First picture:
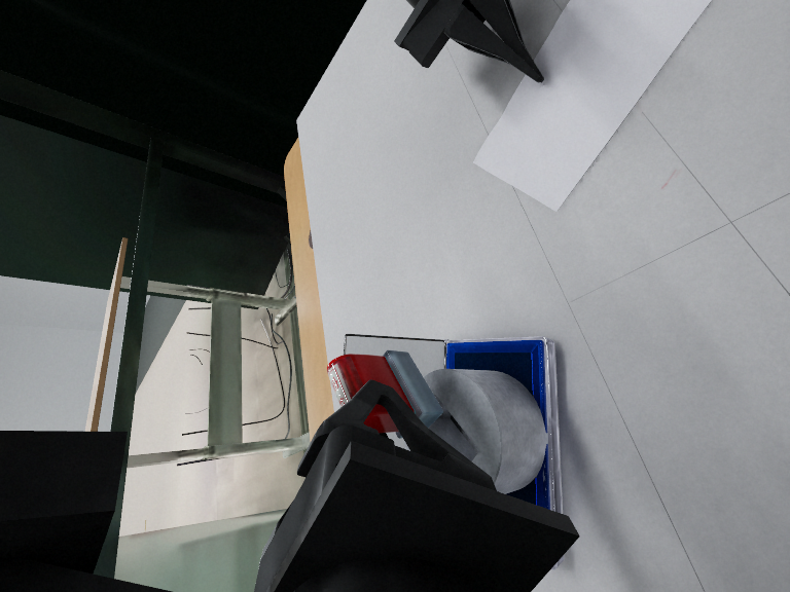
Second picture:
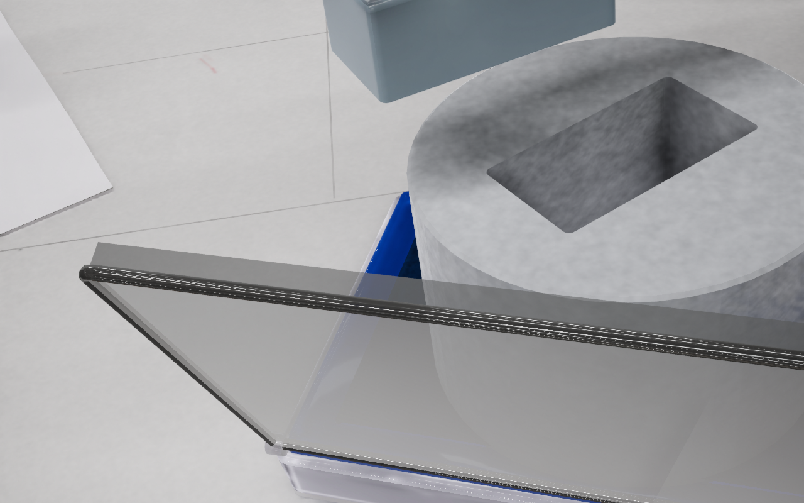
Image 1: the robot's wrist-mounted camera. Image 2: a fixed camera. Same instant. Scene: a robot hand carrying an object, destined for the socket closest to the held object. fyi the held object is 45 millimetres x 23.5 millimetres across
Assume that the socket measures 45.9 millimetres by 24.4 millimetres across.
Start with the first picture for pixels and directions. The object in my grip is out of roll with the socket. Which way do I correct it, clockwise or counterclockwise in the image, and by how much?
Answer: Counterclockwise, by 8°.

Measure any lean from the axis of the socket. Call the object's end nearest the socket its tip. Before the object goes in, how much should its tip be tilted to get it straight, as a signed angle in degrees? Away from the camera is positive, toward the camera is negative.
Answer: -3°

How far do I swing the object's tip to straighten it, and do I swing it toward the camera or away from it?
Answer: 3°, toward the camera

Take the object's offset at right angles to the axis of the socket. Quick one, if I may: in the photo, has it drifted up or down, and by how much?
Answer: Up, 25.8 mm

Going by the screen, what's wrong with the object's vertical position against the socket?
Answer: It's high

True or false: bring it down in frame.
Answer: True
